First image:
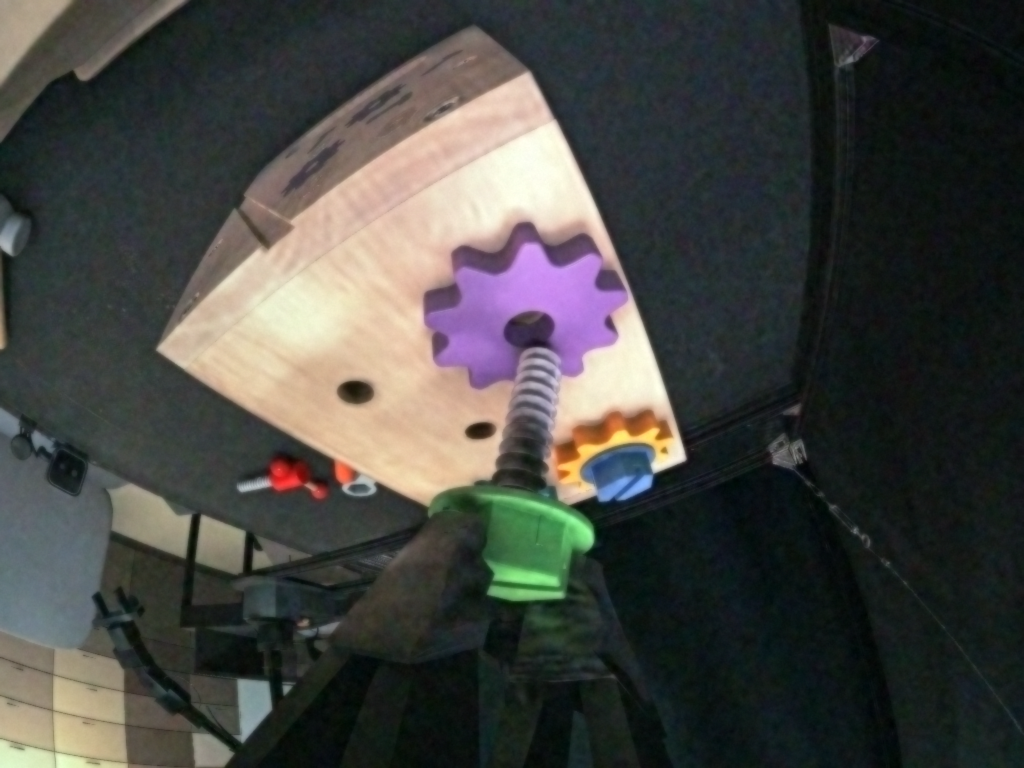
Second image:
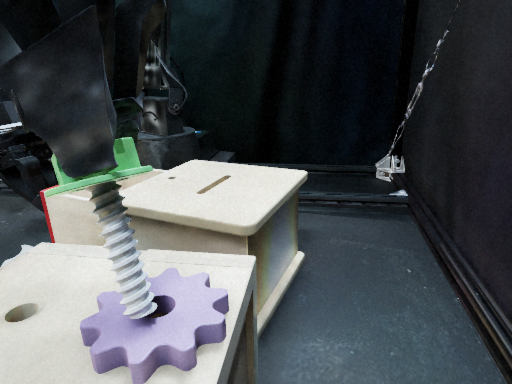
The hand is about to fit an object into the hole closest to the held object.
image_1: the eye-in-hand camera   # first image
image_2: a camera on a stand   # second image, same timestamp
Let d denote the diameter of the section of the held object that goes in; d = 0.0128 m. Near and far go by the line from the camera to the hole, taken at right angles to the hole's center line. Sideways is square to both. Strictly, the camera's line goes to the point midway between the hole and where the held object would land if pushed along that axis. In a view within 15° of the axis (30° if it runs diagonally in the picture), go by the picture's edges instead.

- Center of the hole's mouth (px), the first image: (529,330)
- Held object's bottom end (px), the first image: (540,360)
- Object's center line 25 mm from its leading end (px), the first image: (526,437)
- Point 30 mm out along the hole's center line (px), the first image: (555,429)
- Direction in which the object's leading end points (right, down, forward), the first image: [0.17, -0.74, 0.65]
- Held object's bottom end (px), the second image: (142,312)
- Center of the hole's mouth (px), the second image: (157,305)
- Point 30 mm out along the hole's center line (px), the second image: (147,234)
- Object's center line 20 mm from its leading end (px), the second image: (126,258)
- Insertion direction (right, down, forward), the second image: [0.02, 0.94, 0.34]
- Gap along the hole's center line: 3.7 mm
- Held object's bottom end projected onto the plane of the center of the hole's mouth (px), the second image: (144,320)
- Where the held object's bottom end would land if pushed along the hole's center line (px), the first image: (537,350)
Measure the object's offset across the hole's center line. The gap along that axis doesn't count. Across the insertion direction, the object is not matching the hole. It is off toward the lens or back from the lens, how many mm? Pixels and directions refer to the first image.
Back from the lens, 8.4 mm.
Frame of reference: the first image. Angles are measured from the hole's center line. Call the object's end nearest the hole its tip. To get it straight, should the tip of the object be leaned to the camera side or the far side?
Lean it 8° to the camera side.
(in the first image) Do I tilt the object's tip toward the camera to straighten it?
Yes.
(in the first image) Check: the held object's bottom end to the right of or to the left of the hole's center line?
Right
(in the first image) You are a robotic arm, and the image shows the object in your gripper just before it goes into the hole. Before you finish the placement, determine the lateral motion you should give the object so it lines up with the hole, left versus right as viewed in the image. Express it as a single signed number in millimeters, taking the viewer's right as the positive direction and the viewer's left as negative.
-0.7 mm
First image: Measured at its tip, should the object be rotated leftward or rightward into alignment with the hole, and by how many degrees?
Leftward, 18°
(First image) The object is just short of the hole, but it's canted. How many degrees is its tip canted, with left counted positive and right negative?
-18°
